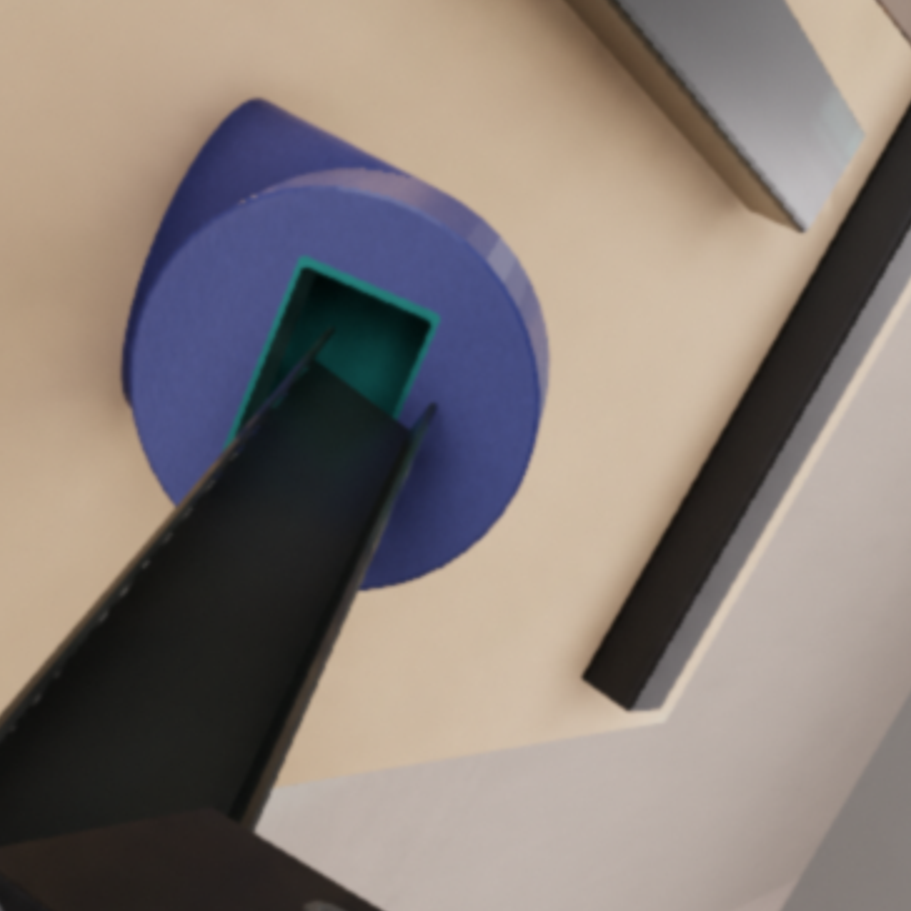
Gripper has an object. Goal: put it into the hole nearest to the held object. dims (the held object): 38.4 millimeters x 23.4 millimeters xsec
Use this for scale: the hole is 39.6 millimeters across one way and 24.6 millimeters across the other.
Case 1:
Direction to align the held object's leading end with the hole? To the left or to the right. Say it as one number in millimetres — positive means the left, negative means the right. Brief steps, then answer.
Leading end at (322, 446), hole at (325, 393)
Gap along the axis ≈ 0.4 mm
Pushed straight in, it lands at (323, 445)
Its miss has a component of 1.8 px to the left
Scale that way ≈ 5.54 px/mm
Offset = 1.8 / 5.54 = 0.3 mm
So: -0.3
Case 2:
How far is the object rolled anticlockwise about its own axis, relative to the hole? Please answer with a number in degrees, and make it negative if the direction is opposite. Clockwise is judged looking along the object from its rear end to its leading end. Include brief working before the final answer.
Across its leading end, its midline runs from (270, 406) to (375, 486)
Matched to the hole, that would run from (263, 418) to (383, 473)
So it's rolled about 14° clockwise
So: -14
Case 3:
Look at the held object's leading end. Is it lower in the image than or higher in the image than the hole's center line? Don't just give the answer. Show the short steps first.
Leading end at (322, 446), hole at (325, 393)
Gap along the axis ≈ 0.4 mm
Pushed straight in, it lands at (323, 445)
Its miss has a component of 52.6 px toward the bottom of the picture
Scale that way ≈ 5.43 px/mm
Offset = 52.6 / 5.43 = 9.7 mm
So: Lower
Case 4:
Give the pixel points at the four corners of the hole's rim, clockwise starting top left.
(302, 265), (432, 321), (348, 518), (224, 460)
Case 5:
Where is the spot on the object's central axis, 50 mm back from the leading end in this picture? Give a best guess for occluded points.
(259, 544)
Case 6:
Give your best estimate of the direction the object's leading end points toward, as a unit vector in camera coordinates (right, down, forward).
[0.28, -0.17, 0.95]
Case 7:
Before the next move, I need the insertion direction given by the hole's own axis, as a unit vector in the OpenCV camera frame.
[0.29, -0.16, 0.94]
